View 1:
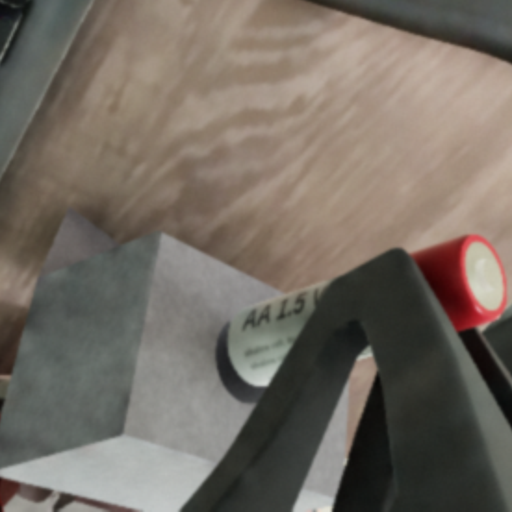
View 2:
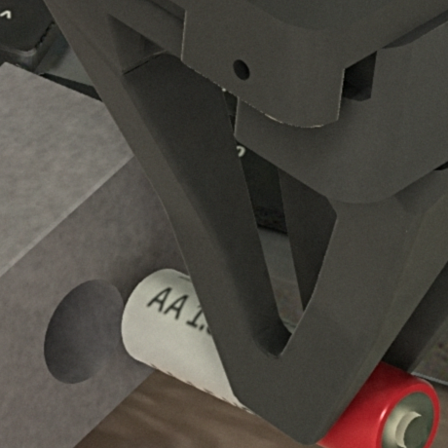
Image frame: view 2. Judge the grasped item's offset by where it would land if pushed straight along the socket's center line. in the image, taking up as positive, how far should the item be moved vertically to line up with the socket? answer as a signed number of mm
-7 mm
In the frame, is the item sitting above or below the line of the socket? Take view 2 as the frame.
Above
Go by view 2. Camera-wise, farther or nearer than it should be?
Farther
